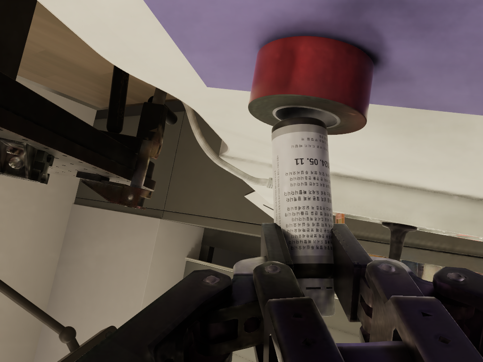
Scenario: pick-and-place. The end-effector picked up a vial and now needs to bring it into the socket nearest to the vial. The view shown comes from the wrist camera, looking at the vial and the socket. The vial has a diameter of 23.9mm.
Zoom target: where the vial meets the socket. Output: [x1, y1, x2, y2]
[150, 82, 430, 362]
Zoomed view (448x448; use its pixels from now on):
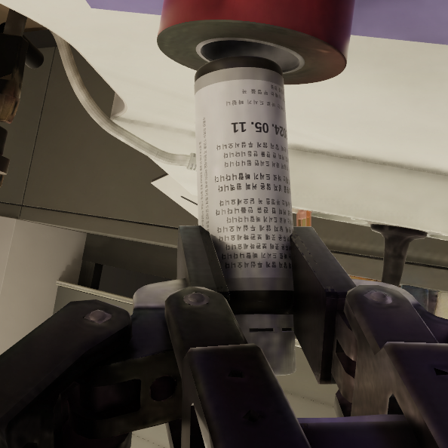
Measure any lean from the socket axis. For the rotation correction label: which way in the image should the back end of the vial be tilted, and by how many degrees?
Left, 11°
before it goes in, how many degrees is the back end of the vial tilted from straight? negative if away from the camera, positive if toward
+5°
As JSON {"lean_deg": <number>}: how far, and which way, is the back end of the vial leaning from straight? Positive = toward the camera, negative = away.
{"lean_deg": 5}
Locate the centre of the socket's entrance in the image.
(249,57)
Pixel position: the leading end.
(237,70)
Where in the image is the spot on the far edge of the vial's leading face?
(236,85)
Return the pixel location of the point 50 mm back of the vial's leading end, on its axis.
(246,256)
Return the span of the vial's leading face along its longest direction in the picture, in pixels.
88 px
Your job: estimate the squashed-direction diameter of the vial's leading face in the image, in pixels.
32 px
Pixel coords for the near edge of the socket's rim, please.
(252,41)
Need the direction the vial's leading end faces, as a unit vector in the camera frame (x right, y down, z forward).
[-0.01, -0.97, 0.24]
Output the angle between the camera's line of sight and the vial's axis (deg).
69 deg
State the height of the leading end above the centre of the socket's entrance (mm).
5 mm
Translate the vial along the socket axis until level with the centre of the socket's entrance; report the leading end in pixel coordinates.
(240,53)
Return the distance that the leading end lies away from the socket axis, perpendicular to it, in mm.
3 mm
